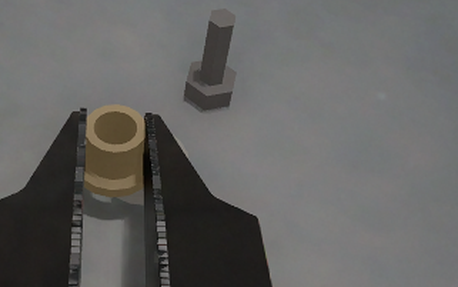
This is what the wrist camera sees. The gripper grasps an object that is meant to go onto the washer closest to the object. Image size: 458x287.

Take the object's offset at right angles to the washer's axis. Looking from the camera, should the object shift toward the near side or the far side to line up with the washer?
Far side

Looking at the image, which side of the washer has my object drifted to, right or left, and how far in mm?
Left, 4.9 mm

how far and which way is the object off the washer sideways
4.9 mm left
